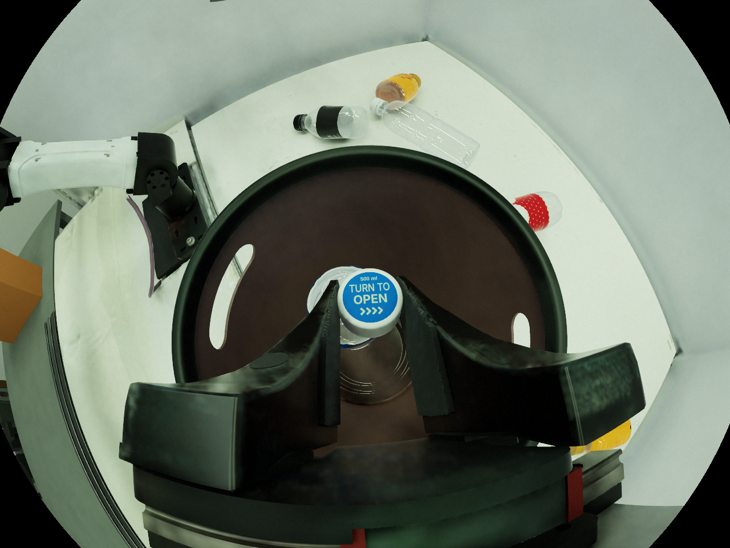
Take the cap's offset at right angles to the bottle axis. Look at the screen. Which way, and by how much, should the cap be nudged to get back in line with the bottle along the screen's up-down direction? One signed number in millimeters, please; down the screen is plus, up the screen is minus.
-11.6 mm

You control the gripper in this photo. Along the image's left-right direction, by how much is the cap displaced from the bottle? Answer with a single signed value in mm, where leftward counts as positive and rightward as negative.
-14.5 mm

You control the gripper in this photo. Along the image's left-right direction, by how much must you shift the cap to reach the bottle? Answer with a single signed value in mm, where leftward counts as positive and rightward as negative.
+14.5 mm

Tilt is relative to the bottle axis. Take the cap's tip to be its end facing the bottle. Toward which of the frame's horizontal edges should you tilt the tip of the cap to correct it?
Toward the top edge

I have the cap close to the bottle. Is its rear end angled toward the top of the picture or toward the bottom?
Top

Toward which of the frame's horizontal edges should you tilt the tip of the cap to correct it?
Toward the top edge
